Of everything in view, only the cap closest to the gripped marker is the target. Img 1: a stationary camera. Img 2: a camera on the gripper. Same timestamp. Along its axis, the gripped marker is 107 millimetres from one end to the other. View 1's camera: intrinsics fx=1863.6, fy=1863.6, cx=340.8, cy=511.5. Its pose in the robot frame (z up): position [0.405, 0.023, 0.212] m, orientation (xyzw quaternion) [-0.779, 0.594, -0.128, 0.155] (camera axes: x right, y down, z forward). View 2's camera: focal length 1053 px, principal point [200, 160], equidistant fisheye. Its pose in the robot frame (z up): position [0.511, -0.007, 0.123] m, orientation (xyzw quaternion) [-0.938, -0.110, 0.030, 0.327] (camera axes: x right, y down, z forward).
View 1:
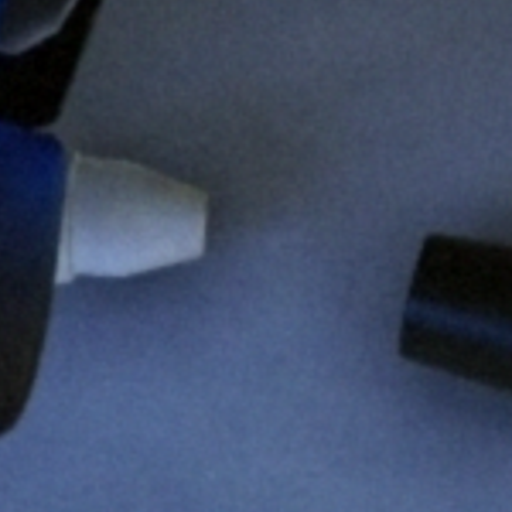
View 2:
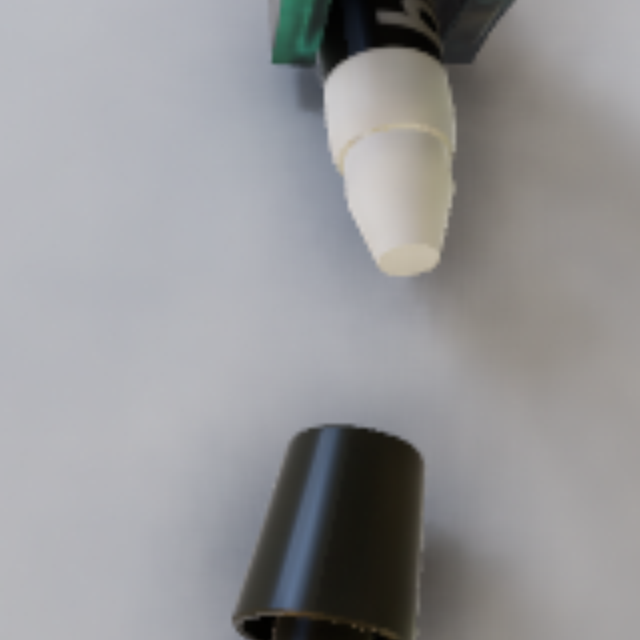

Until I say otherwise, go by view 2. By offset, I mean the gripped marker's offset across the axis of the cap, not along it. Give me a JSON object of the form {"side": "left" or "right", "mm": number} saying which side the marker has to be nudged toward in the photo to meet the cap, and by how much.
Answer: {"side": "left", "mm": 2.7}

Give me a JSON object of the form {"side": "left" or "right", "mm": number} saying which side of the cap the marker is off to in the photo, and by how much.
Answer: {"side": "right", "mm": 2.7}
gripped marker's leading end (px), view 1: [204, 224]
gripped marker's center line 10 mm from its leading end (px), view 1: [124, 219]

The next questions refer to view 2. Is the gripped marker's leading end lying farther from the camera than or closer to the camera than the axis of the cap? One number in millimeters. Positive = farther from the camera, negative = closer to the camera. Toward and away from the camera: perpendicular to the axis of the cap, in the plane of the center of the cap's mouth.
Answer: -0.3
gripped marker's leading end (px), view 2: [408, 260]
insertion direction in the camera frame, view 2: [-0.23, 0.76, -0.61]
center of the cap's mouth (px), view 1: [414, 295]

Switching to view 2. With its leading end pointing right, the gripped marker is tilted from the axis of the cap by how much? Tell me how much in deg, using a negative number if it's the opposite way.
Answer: 13
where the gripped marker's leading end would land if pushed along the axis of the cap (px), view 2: [379, 458]
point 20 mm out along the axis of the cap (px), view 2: [380, 310]

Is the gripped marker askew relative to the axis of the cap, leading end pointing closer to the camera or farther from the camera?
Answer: farther

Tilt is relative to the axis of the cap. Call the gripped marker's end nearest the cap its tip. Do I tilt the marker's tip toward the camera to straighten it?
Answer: Yes.
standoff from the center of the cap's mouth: 28.0 mm
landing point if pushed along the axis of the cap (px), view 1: [419, 275]
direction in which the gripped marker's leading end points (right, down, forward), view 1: [1.00, 0.06, 0.04]
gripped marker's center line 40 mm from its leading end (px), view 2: [377, 30]
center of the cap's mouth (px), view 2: [356, 455]
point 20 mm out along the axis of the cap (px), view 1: [259, 258]

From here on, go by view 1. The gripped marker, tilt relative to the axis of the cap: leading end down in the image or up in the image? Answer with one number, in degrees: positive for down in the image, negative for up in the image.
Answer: -10

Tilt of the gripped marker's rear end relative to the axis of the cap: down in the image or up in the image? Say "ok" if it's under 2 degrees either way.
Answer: down

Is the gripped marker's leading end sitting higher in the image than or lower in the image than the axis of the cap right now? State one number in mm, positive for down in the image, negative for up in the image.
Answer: -2.5

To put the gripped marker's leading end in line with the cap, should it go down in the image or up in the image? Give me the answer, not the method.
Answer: down
